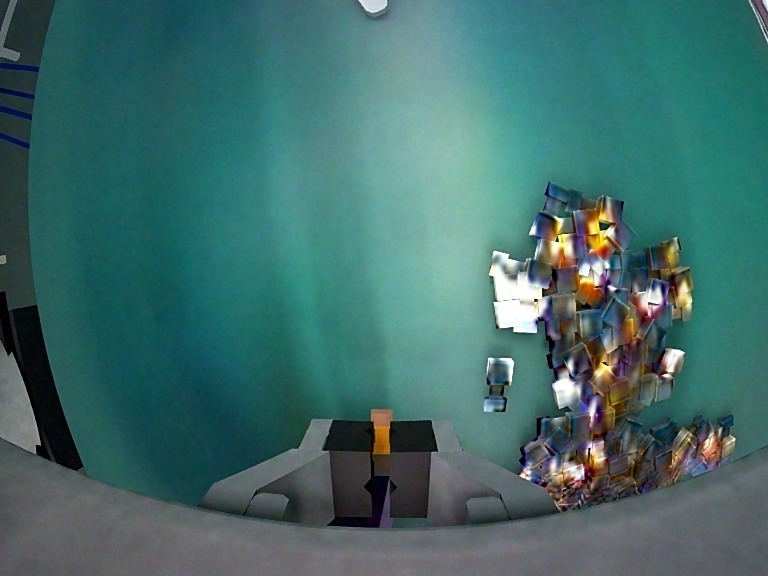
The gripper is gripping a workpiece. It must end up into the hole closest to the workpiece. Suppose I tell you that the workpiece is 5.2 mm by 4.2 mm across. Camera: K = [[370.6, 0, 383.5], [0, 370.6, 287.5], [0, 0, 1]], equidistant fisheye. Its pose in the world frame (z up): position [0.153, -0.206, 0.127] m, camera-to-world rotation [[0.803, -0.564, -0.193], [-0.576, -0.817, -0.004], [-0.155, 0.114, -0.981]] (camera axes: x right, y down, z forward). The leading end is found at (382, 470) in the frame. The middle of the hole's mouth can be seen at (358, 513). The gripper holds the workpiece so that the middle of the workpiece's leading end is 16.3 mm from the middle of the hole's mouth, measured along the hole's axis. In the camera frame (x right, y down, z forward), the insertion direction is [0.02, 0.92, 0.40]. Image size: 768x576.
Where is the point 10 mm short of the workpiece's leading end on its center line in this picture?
(381, 438)
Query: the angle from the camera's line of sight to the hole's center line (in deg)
32
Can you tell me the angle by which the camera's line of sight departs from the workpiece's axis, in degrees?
51
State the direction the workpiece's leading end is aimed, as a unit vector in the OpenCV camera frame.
[0.01, 0.98, 0.18]
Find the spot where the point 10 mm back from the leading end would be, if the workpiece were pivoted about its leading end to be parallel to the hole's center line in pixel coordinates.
(381, 445)
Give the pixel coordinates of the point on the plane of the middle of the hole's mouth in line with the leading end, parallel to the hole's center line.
(383, 504)
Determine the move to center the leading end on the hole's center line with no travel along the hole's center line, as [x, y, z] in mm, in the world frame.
[-5.7, 2.9, 3.8]
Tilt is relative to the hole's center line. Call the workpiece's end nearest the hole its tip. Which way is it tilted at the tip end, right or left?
left
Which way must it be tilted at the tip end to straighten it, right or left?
right
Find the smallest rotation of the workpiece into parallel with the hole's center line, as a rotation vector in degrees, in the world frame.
[11, -8, -2]
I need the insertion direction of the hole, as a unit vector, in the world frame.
[-0.58, -0.76, -0.29]
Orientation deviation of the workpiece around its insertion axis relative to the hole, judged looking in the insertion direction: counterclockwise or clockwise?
counterclockwise
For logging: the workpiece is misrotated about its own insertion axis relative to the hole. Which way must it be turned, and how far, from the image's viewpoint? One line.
clockwise 8 degrees
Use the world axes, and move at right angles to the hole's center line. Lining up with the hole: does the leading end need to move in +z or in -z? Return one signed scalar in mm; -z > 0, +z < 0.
-3.8
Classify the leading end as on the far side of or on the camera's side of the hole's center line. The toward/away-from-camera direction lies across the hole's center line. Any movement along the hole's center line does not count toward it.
Far side
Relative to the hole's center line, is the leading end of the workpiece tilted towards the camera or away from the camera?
Towards
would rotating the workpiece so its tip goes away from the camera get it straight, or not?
yes
